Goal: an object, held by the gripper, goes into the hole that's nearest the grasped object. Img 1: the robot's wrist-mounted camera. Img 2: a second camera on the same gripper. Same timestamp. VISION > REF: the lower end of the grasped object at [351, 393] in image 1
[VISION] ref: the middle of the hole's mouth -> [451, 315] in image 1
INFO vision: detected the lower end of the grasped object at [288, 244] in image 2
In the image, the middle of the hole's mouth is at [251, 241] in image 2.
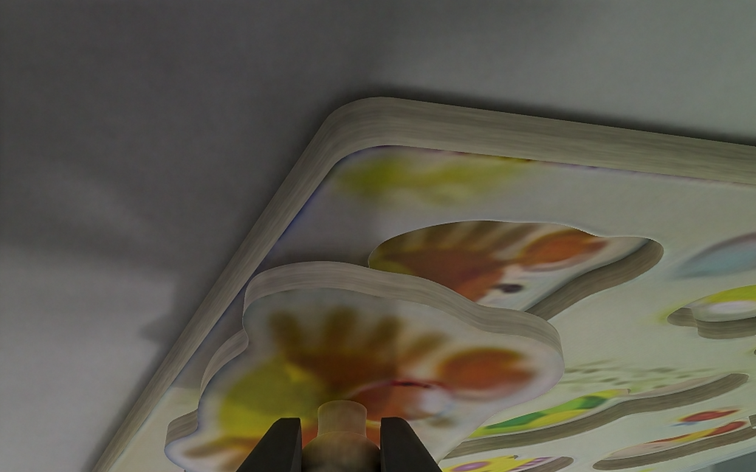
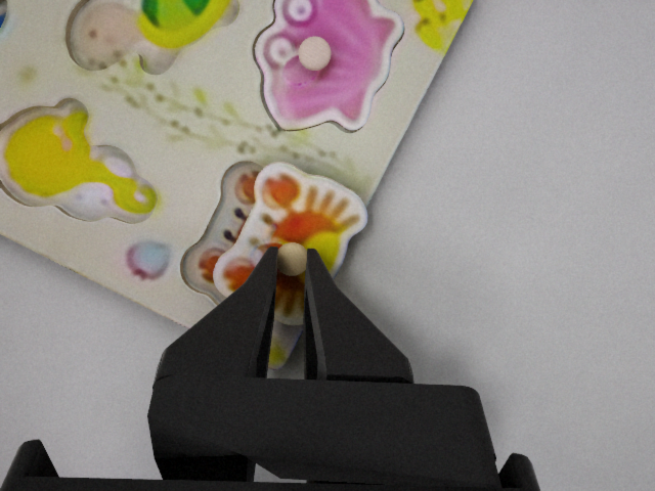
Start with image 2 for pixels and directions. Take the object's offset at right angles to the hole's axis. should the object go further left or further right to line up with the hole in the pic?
further left

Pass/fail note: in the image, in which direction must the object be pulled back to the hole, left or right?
Left

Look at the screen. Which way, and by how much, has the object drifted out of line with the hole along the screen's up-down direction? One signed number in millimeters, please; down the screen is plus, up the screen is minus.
+0.6 mm

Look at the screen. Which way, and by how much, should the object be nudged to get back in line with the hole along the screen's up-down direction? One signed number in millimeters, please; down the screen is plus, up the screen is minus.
-0.6 mm

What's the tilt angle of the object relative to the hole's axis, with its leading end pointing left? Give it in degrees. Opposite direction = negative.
7

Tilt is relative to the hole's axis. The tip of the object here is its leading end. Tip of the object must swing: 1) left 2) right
2

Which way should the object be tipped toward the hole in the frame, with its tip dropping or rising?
dropping
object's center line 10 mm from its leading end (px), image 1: [350, 459]
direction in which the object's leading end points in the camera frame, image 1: [-0.01, -0.78, 0.62]
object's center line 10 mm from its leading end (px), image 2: [288, 252]
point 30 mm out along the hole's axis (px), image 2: [234, 245]
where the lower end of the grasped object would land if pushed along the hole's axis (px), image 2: [292, 243]
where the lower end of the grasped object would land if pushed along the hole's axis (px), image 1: [343, 329]
